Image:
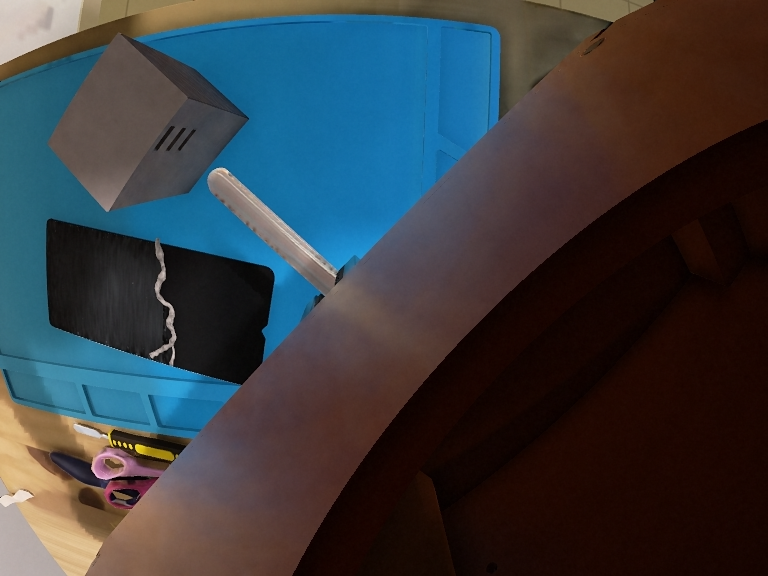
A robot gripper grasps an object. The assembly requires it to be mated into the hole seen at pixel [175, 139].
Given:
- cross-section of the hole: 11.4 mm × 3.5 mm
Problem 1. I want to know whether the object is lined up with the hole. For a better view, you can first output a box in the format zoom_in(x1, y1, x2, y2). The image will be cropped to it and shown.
zoom_in(140, 70, 310, 240)
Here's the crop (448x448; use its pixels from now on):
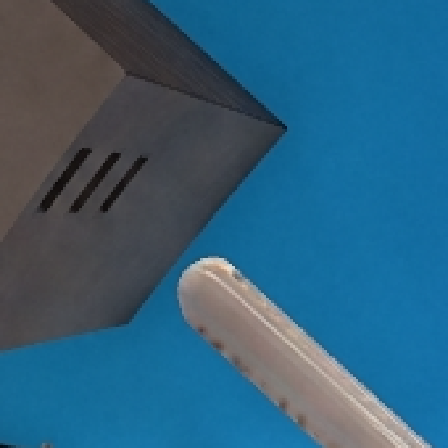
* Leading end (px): (187, 269)
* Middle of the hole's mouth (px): (94, 183)
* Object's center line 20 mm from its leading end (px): (289, 365)
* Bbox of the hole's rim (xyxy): [66, 152, 122, 213]
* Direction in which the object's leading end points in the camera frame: [-0.71, -0.66, -0.24]
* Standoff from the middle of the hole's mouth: 22.6 mm
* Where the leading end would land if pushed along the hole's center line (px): (81, 167)

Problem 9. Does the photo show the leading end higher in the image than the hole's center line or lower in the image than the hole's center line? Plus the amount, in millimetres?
0.3 mm higher

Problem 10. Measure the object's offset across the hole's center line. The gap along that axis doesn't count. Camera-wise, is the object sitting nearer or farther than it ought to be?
nearer

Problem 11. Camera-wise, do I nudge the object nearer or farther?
farther
